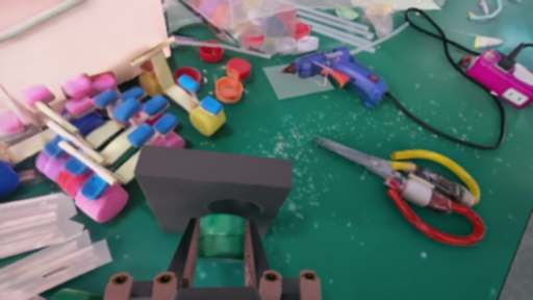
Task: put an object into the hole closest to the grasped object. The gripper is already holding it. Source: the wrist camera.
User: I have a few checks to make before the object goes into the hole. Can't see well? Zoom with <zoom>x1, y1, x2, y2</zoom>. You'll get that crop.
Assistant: <zoom>160, 160, 300, 300</zoom>
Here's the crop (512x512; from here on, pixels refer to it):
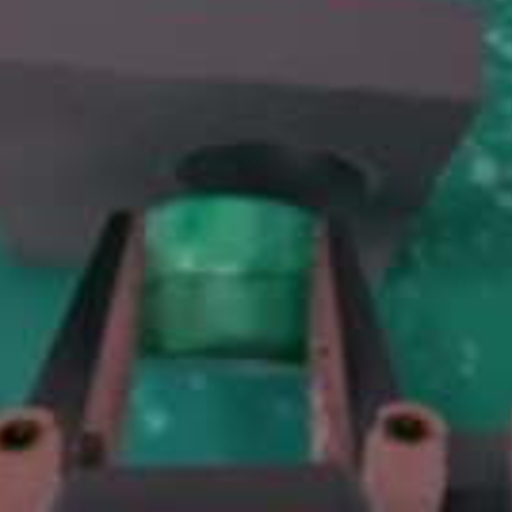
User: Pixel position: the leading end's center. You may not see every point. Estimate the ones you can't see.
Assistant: (233, 216)
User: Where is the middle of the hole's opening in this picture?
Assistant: (271, 180)
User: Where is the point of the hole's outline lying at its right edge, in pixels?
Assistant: (367, 186)
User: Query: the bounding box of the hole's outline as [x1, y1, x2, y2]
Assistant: [173, 142, 367, 212]
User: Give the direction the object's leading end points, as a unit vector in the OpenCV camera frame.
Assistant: [0.02, -0.87, 0.49]
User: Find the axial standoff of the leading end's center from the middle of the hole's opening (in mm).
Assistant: 8 mm
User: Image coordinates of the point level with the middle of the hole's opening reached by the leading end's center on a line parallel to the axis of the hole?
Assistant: (237, 176)
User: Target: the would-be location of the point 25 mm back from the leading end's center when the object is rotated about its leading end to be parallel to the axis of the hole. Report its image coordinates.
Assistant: (218, 356)
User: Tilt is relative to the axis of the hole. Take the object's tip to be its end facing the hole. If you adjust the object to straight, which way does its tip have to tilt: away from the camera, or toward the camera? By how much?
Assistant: Away from the camera, 4 degrees
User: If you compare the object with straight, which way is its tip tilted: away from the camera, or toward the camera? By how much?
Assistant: Toward the camera, 4 degrees
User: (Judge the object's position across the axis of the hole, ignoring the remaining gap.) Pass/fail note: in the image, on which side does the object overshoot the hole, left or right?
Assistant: Left
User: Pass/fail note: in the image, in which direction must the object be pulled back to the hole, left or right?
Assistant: Right
